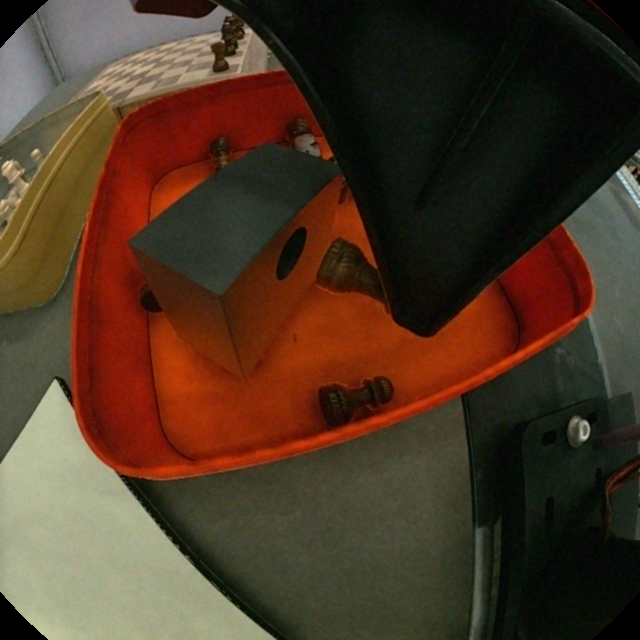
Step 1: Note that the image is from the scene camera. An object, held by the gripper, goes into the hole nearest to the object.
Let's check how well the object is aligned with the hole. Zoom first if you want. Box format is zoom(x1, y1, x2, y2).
zoom(250, 170, 430, 350)
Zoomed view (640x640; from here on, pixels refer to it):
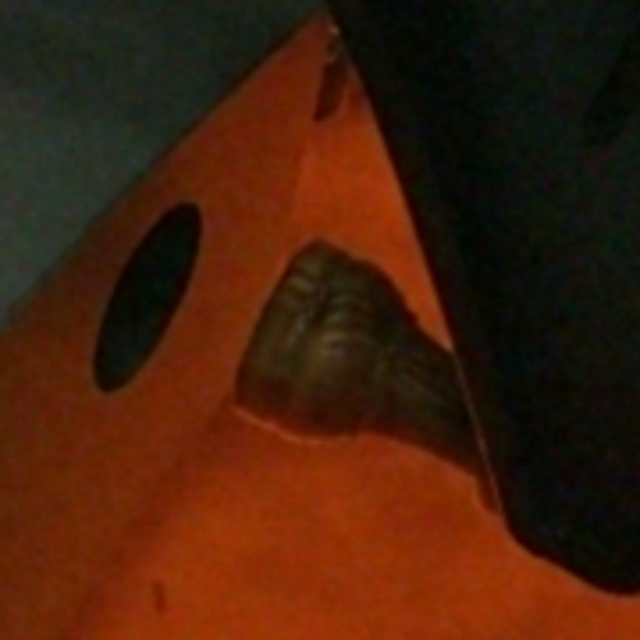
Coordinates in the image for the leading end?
(276, 324)
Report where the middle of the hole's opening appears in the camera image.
(150, 298)
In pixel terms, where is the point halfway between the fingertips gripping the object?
(507, 442)
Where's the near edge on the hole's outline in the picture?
(115, 284)
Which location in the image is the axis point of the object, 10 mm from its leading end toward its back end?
(378, 374)
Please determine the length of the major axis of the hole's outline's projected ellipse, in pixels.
210
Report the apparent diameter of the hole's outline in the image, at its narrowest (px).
67
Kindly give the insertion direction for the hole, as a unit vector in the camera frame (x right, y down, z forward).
[-0.88, -0.45, 0.13]
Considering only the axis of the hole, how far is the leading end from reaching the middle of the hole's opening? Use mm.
10.4 mm
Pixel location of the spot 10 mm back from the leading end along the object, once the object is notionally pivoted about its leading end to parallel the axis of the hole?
(379, 373)
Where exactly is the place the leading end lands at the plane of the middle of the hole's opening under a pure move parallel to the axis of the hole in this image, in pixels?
(173, 276)
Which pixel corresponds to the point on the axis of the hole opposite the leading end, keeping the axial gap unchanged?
(256, 348)
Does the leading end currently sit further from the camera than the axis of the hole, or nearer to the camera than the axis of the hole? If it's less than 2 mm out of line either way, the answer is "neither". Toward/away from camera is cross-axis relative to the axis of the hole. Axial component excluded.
Further
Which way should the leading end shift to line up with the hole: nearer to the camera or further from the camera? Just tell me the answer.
Nearer
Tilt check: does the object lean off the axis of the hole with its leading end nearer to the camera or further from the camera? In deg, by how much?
0°
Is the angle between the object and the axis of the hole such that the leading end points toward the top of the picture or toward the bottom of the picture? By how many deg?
0°
